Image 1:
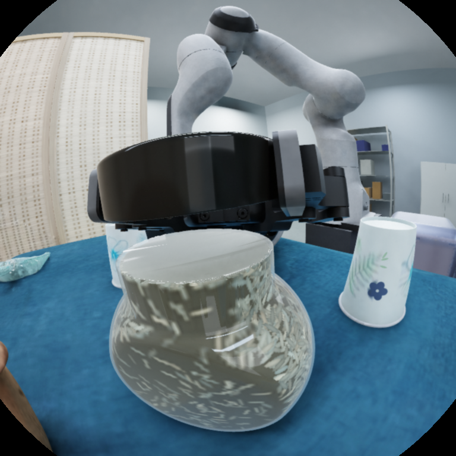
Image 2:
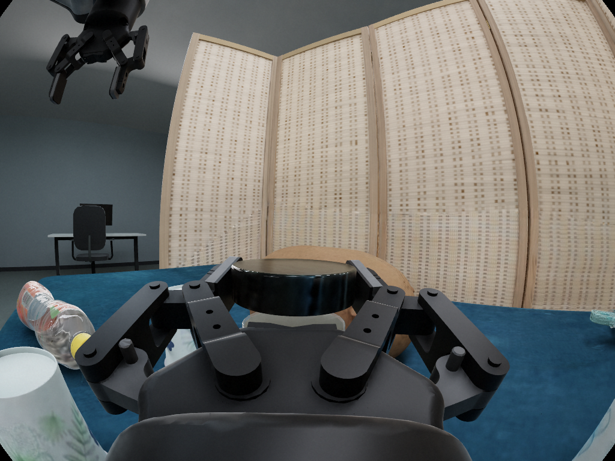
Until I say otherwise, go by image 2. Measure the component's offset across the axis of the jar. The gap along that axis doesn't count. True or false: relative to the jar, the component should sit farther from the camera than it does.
True
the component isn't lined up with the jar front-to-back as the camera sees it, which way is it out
forward, toward the camera
